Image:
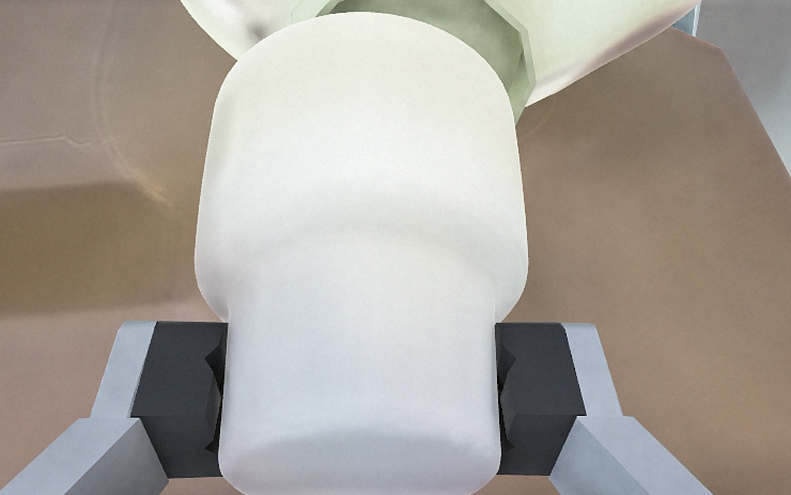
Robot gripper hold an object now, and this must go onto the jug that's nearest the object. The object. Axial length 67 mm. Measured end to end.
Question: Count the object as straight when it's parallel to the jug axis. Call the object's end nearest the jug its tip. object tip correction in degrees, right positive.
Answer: -2

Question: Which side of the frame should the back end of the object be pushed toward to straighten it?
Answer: Right

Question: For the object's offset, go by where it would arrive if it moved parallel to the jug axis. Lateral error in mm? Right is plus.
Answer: -9.6 mm

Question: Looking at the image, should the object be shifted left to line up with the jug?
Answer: No

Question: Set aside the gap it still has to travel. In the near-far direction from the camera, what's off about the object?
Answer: It's too far from the camera.

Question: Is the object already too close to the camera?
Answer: No
